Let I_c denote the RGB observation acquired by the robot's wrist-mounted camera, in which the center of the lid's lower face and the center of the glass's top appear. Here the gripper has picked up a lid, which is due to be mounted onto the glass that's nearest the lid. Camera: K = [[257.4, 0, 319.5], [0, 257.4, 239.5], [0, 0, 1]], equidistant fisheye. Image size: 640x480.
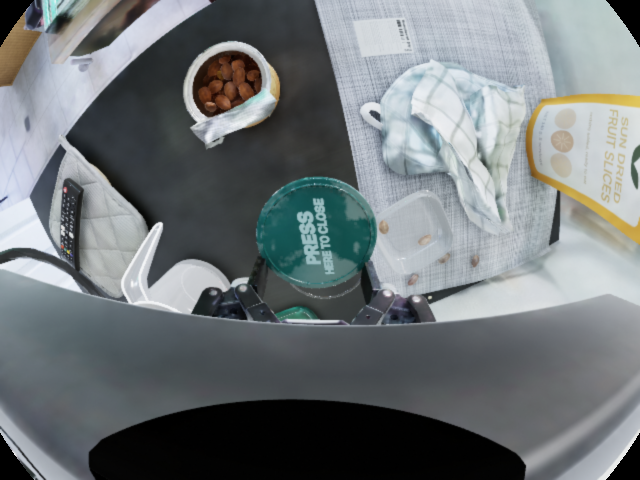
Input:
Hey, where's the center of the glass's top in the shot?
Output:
(325,264)
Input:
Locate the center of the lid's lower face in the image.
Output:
(316,235)
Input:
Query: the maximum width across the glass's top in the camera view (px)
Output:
87
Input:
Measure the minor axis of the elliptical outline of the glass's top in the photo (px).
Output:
75
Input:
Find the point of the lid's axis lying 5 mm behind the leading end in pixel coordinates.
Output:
(316,238)
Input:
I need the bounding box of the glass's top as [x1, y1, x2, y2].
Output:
[281, 224, 368, 298]
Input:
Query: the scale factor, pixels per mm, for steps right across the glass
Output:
1.2
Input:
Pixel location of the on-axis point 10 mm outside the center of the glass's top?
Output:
(325,271)
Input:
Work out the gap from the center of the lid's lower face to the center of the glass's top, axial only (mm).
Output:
9
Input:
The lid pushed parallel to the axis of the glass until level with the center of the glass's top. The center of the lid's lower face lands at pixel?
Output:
(316,231)
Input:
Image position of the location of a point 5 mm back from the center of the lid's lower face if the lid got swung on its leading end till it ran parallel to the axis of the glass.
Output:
(316,238)
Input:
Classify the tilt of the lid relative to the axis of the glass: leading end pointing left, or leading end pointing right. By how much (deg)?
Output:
1° left
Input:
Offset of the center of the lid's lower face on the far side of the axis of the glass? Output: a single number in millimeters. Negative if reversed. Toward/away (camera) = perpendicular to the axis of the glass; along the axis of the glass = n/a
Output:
-30
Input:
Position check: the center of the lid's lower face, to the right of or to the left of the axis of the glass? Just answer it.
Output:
Left
